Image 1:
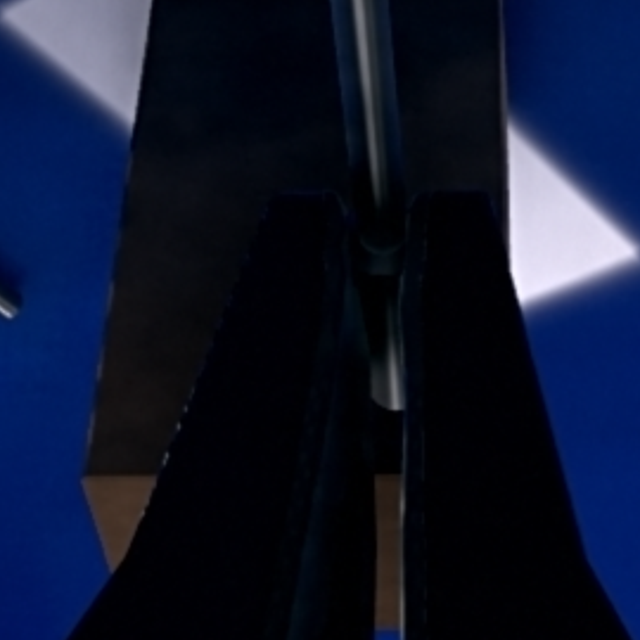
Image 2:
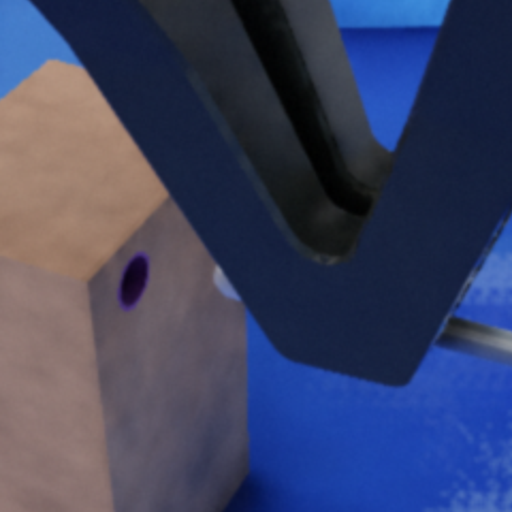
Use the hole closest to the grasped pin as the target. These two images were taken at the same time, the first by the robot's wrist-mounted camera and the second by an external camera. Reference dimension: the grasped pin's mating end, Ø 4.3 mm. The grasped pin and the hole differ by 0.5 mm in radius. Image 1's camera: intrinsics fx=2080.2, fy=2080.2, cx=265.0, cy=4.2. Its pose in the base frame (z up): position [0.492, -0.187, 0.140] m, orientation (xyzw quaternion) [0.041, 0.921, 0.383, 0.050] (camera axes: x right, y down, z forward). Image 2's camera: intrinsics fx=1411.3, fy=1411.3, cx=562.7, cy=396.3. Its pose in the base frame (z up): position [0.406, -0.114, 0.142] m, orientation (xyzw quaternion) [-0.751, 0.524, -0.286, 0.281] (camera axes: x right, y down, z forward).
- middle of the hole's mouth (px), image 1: (403, 411)
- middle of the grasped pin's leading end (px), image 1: (399, 394)
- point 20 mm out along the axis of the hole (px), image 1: (383, 247)
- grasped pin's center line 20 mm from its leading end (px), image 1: (382, 231)
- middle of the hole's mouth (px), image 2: (134, 281)
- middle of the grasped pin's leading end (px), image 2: (218, 271)
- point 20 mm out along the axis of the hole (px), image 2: (322, 339)
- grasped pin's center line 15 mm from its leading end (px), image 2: (364, 310)
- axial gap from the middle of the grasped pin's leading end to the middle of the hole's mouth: 9.5 mm
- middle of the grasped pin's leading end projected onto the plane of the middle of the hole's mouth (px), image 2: (128, 243)
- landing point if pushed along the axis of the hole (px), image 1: (407, 467)
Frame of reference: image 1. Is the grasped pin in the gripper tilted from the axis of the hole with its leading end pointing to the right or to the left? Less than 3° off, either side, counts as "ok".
ok
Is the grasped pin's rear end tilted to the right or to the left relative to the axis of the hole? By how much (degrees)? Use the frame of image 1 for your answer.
0.6° right
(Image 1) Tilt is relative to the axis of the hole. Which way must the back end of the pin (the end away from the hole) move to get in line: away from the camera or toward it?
Away from the camera
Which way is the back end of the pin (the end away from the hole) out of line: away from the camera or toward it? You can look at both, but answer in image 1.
Toward it
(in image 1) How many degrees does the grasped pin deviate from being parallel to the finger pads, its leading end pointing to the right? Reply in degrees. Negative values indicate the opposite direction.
-1.4
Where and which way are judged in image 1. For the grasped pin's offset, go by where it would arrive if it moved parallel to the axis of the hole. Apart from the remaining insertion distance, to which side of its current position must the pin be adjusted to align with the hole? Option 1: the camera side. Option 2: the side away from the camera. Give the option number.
2
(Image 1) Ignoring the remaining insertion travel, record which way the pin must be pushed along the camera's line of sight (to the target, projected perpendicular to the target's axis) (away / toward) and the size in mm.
Away, 5.0 mm
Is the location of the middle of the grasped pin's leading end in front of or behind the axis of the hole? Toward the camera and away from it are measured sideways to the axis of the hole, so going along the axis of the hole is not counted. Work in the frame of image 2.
in front
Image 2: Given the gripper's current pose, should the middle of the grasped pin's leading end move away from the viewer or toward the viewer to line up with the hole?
away
